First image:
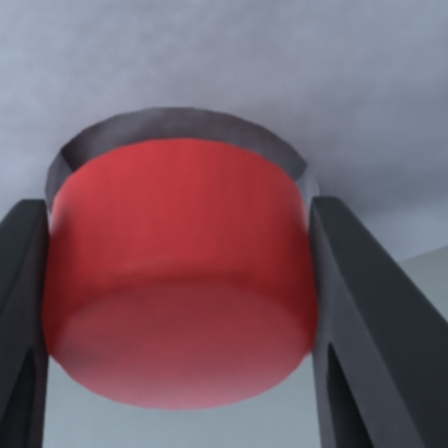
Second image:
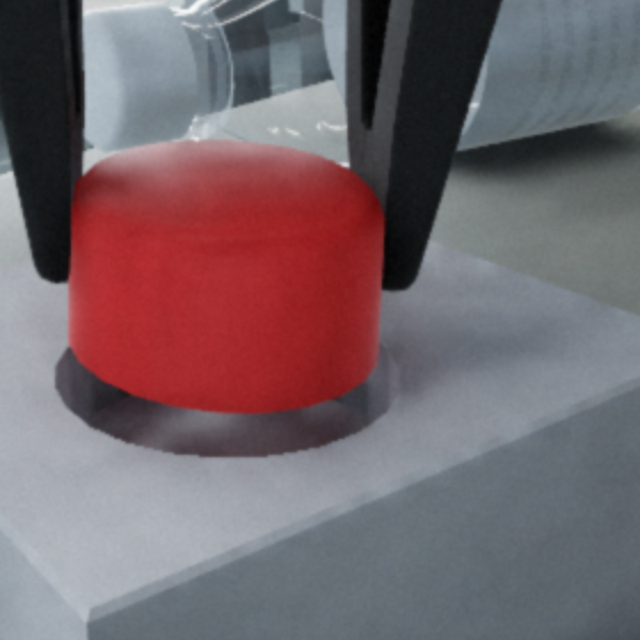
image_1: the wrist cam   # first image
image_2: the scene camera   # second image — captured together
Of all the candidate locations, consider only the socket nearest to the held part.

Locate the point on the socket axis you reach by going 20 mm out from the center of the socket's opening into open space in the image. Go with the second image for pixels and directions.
(215, 172)
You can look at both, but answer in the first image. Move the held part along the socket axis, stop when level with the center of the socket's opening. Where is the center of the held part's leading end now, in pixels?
(179, 198)
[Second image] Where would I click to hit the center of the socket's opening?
(223, 368)
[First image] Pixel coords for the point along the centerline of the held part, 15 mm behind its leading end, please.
(180, 341)
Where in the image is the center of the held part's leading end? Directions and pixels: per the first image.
(178, 221)
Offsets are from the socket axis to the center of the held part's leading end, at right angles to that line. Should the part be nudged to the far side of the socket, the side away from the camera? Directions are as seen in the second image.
No
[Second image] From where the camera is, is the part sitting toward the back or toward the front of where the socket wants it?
back
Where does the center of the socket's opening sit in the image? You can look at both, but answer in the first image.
(181, 202)
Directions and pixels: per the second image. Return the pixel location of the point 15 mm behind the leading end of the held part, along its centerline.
(224, 189)
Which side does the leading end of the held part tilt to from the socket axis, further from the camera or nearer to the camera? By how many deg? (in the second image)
Further, 1°
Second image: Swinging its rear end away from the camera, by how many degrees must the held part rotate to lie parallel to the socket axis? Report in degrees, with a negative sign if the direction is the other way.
1
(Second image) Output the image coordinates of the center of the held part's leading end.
(220, 334)
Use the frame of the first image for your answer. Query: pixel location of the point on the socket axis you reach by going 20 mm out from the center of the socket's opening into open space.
(172, 358)
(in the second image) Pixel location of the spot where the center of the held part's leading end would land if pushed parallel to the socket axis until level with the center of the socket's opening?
(221, 365)
